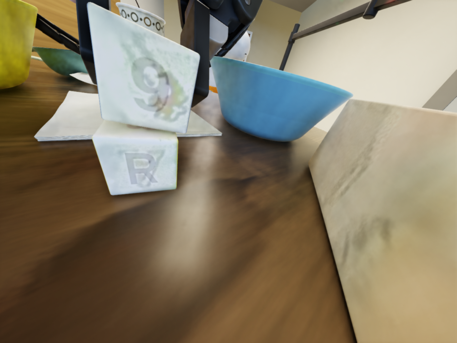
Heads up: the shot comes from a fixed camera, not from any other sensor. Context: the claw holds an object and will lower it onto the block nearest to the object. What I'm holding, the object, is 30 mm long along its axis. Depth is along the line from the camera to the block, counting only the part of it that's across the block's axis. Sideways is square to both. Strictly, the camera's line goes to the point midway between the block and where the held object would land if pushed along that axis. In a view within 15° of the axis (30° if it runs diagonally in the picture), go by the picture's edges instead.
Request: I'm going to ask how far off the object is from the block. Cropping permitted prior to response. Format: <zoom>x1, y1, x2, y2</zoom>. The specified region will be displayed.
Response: <zoom>90, 0, 270, 180</zoom>
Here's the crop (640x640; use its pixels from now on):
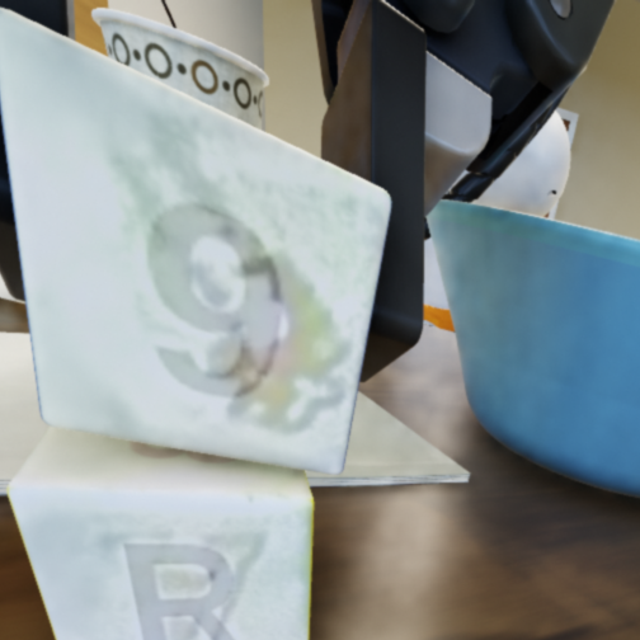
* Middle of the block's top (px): (181, 444)
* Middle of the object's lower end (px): (214, 417)
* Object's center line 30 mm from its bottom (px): (227, 135)
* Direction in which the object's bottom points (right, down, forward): [-0.32, 0.81, 0.49]
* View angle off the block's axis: 69°
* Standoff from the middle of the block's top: 2.6 mm
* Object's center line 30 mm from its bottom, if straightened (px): (184, 119)
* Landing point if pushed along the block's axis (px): (216, 436)
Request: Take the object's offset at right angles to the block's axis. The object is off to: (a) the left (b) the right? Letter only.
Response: b
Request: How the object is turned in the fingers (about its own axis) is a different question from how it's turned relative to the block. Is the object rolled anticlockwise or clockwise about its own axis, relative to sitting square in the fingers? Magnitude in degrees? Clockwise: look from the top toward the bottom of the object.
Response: Clockwise, 8°
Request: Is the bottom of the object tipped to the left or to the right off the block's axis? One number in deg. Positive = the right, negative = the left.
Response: -7
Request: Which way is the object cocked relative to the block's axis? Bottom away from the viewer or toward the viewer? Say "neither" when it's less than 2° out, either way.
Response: neither
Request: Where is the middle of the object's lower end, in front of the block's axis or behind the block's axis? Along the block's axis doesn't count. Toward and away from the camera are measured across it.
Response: Behind
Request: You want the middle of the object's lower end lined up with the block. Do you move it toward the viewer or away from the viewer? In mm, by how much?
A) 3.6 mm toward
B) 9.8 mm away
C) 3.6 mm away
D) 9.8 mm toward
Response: A
